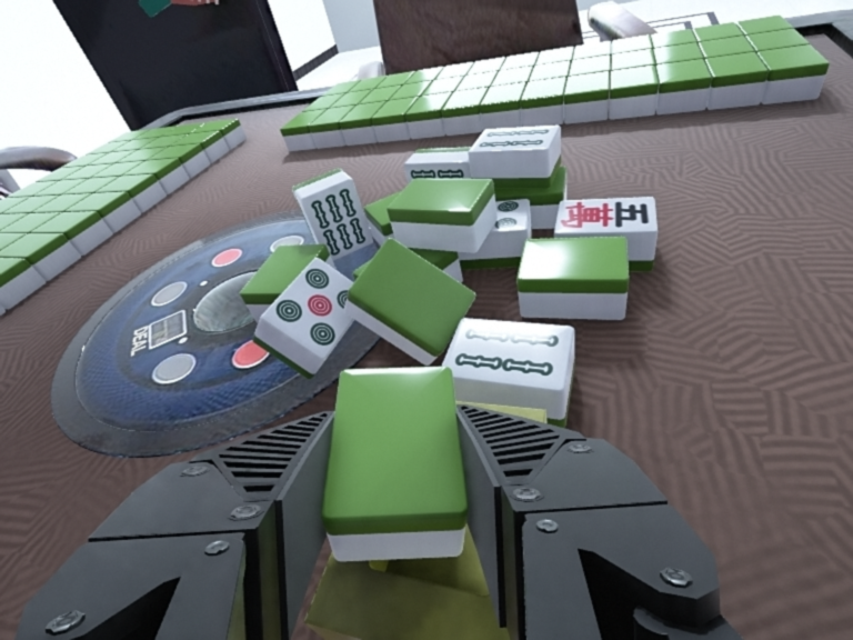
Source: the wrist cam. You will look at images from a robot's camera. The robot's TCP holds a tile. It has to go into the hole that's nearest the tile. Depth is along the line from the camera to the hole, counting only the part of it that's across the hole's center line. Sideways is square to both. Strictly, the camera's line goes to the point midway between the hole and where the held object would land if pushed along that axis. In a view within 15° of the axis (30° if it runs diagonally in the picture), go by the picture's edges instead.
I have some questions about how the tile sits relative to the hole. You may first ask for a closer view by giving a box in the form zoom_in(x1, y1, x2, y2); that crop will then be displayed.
zoom_in(80, 180, 540, 640)
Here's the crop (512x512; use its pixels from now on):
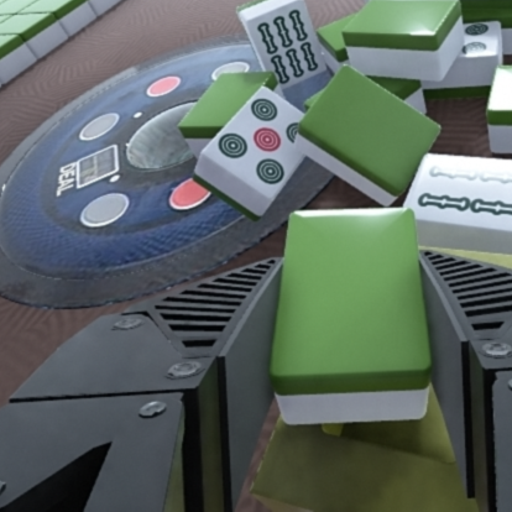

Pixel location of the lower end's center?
(355, 332)

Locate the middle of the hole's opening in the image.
(409, 351)

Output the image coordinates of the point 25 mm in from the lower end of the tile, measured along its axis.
(351, 279)

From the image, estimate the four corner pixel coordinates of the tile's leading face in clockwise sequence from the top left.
(299, 263), (411, 259), (426, 420), (282, 427)

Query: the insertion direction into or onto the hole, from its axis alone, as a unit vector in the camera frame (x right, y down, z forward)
[0.21, 0.73, 0.65]

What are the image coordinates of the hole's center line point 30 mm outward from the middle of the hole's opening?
(387, 291)

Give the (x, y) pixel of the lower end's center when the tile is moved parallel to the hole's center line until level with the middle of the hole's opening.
(361, 344)

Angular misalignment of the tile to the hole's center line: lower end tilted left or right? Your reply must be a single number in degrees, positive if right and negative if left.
-11

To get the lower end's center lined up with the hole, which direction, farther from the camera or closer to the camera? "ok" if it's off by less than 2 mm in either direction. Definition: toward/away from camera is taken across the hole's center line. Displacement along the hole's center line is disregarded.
Closer

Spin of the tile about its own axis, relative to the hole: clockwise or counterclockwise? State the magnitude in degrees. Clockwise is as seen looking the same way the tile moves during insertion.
Counterclockwise, 18 degrees

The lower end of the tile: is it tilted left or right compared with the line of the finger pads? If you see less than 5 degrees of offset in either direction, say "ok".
ok

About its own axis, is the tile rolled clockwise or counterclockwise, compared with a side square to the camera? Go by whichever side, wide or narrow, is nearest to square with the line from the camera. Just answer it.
Clockwise

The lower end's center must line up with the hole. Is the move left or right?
Right
